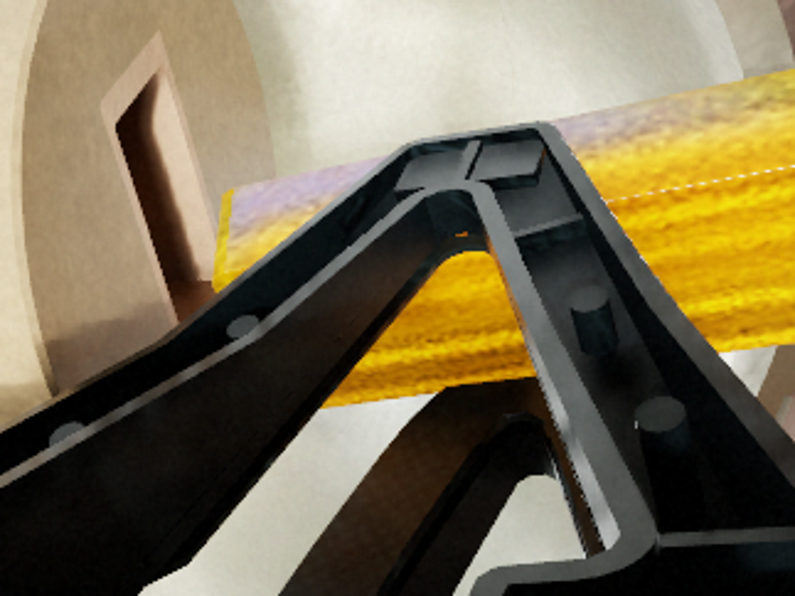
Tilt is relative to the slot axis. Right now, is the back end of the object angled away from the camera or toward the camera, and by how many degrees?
Away from the camera, 6 degrees

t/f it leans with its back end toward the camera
false

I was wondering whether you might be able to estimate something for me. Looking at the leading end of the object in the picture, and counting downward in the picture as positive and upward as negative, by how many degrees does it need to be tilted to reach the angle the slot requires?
-7°

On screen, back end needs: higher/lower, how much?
Lower, 7°

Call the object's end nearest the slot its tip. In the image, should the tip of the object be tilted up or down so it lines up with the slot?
up

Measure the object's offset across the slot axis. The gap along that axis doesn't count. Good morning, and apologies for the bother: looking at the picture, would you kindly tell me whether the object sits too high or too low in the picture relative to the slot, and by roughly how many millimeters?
Too low, by 10.0 mm

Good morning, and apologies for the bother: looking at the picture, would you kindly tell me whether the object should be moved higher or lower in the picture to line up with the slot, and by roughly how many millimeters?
Higher, by 10.0 mm
